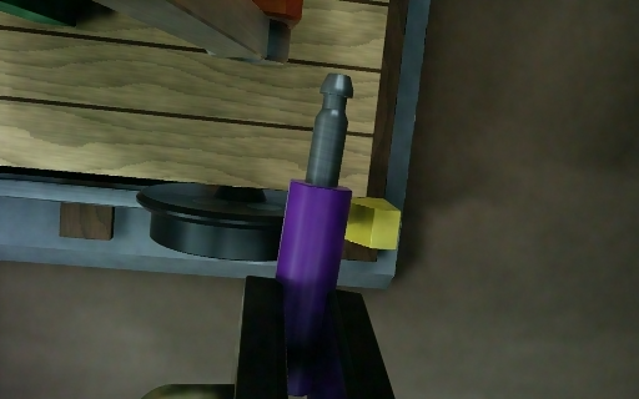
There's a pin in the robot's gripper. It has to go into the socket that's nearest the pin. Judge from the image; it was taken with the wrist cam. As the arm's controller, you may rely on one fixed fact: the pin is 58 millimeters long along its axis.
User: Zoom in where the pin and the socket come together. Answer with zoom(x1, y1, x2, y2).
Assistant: zoom(190, 0, 560, 370)
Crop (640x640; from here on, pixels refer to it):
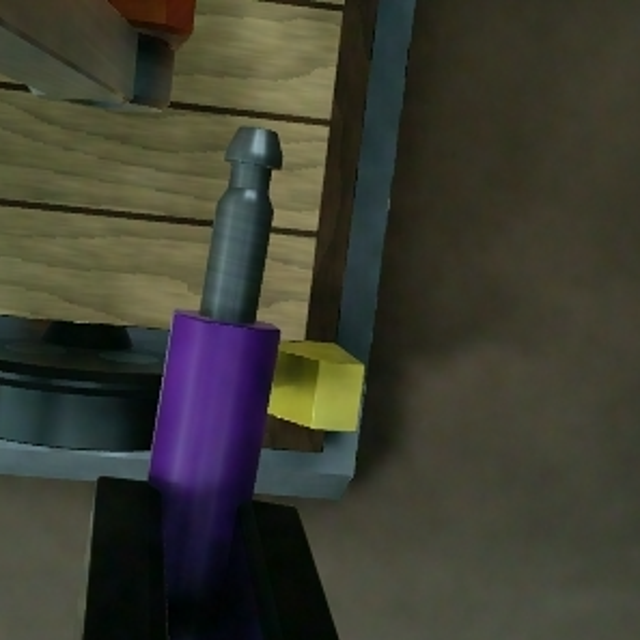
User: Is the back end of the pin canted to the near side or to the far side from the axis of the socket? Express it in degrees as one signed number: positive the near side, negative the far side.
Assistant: 2
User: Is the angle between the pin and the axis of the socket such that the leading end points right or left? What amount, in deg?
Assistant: 3° right
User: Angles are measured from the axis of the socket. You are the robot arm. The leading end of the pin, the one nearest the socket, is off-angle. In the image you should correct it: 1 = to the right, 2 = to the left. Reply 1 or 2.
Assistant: 2
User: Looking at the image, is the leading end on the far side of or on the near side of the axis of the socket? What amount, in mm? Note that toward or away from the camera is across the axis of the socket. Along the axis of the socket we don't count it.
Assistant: Hard to tell from this view: probably between 14.0 mm to the near side and 4.0 mm to the near side. I'd look again from closer, or from another side.
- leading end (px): (258, 129)
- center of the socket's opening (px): (99, 103)
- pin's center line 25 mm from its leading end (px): (218, 368)
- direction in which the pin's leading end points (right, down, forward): [0.16, -0.98, -0.11]
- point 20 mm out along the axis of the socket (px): (83, 289)
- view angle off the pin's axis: 85°
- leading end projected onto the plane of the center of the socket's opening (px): (259, 117)
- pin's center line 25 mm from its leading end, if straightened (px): (232, 368)
